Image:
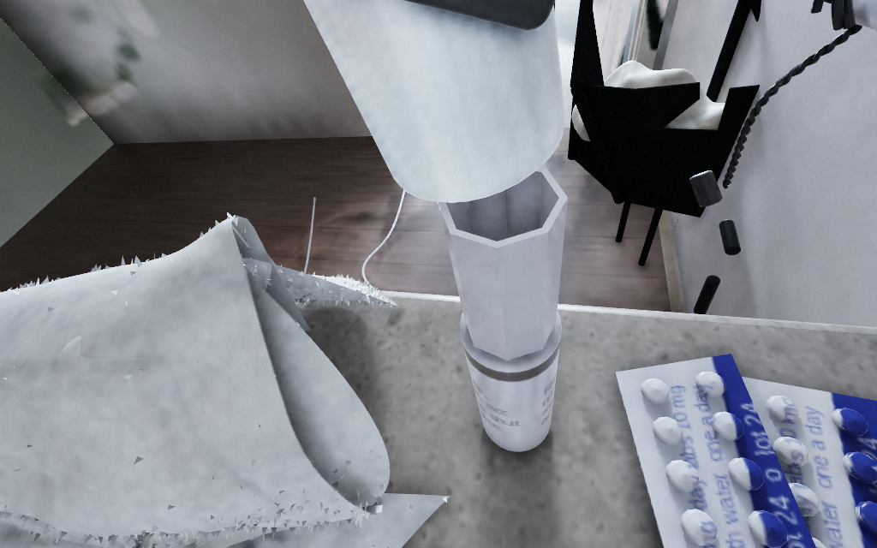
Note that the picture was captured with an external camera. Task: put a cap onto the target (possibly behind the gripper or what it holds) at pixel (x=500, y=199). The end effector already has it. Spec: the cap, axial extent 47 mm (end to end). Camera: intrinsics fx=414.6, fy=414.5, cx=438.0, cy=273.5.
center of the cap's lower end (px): [475, 148]
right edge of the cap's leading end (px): [563, 124]
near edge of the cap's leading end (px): [479, 205]
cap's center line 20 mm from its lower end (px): [439, 26]
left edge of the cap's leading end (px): [396, 169]
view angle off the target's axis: 48 deg
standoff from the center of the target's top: 12.2 mm
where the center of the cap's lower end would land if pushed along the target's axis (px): [482, 201]
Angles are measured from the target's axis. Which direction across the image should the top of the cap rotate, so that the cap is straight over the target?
Right
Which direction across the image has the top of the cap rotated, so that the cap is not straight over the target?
Left
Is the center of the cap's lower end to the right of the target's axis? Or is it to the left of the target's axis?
left
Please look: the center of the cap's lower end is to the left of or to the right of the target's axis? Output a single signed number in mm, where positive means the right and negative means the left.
-3.6
